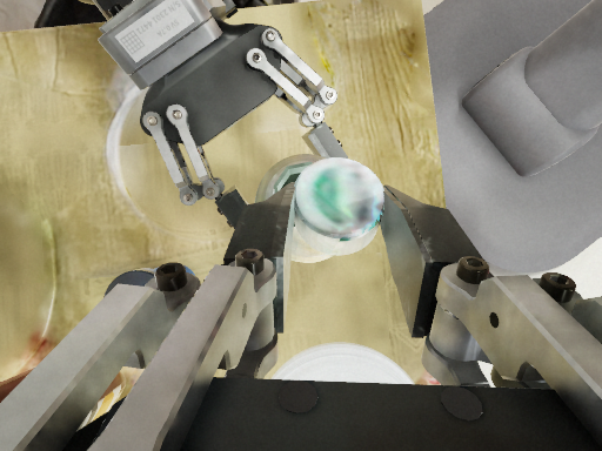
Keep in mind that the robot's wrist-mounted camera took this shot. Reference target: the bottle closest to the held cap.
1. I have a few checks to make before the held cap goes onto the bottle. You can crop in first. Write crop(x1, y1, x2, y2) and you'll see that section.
crop(250, 120, 460, 330)
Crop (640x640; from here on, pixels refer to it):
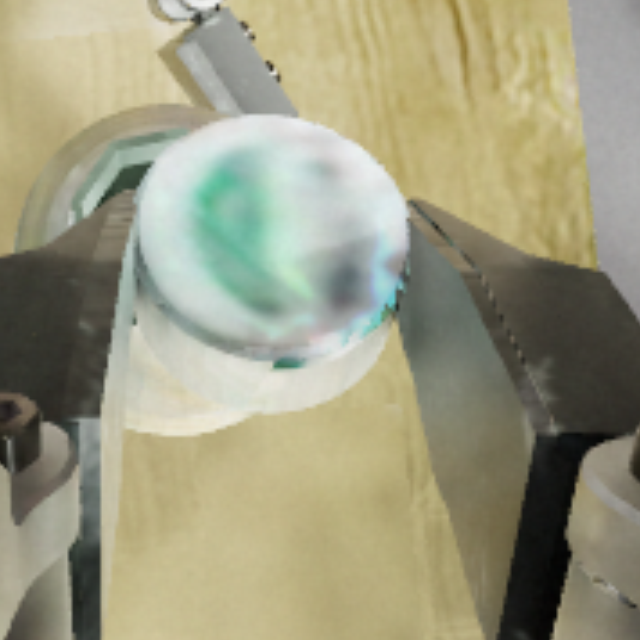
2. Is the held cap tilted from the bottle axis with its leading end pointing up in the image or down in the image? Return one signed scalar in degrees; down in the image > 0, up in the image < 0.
24
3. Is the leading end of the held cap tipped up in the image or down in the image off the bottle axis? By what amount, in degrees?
down, 24°
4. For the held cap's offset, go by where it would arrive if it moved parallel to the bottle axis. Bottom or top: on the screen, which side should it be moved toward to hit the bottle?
top
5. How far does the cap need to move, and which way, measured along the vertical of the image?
11.4 mm toward the top
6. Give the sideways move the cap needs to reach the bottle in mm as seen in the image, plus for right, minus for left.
-11.5 mm
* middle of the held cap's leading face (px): (261, 293)
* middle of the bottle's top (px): (164, 219)
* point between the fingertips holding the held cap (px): (264, 222)
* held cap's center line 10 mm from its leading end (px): (269, 249)
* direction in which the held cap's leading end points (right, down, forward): [0.00, 0.46, 0.89]
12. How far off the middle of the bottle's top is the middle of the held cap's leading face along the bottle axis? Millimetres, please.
Hard to tell from nearly end-on: about 9 to 25 mm. A look from the side would settle it.
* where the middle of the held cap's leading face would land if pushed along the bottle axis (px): (252, 305)
